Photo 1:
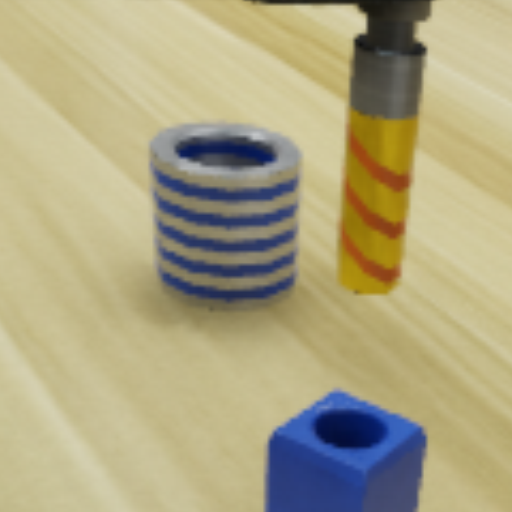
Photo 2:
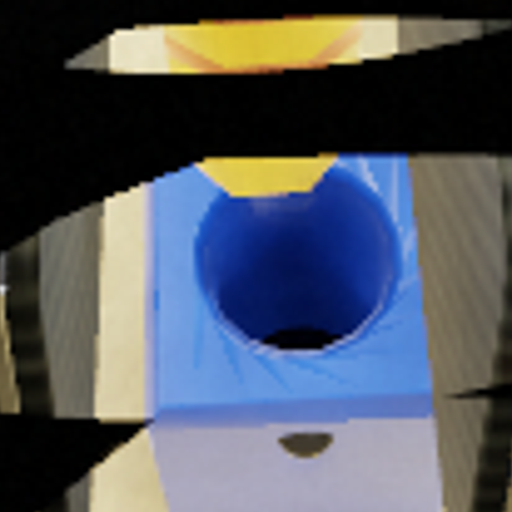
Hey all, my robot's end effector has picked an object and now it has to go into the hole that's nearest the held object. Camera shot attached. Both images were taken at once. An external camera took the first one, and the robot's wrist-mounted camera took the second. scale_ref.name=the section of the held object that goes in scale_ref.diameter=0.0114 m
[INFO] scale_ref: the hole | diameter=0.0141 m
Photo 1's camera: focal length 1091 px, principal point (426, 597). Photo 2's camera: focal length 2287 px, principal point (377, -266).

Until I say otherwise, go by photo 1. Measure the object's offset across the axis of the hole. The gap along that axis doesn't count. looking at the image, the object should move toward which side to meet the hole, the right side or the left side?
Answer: the left side
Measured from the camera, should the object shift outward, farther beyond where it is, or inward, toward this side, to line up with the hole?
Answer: Inward
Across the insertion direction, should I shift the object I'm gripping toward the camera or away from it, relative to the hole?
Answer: I should shift it toward the camera.
